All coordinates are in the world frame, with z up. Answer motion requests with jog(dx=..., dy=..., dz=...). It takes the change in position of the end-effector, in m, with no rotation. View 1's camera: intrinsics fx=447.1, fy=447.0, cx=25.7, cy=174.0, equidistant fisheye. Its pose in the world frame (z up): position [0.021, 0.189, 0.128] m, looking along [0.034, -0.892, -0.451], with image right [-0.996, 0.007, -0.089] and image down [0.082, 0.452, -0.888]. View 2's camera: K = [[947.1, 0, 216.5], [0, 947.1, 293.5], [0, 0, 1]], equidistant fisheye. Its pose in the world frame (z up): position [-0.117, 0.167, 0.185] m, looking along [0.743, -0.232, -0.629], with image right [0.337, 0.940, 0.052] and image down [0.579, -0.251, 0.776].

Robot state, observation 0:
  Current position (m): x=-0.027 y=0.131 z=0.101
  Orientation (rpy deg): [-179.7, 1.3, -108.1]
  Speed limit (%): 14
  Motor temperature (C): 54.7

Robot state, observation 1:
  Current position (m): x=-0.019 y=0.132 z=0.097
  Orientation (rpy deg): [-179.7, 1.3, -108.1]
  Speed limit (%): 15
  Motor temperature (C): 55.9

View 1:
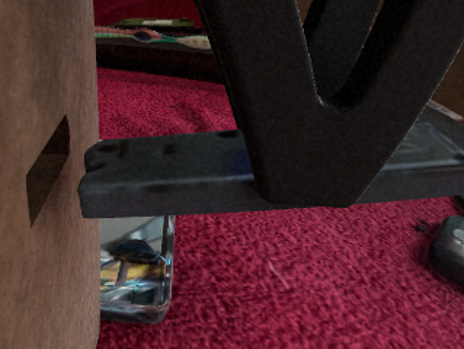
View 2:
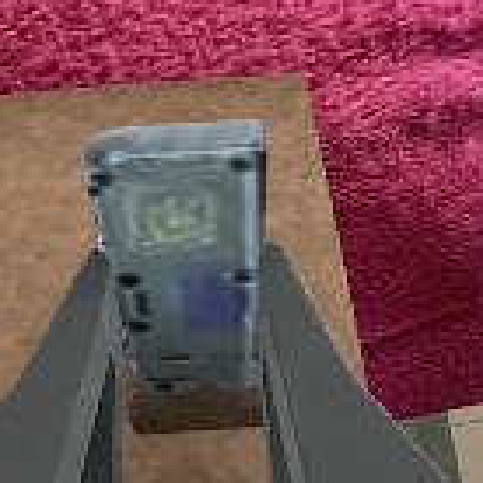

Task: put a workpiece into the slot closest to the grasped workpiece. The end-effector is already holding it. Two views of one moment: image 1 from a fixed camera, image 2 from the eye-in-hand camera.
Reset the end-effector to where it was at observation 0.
jog(dx=-0.008, dy=-0.001, dz=0.004)
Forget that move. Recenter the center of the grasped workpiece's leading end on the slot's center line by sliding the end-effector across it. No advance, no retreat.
jog(dx=0.000, dy=0.000, dz=0.002)
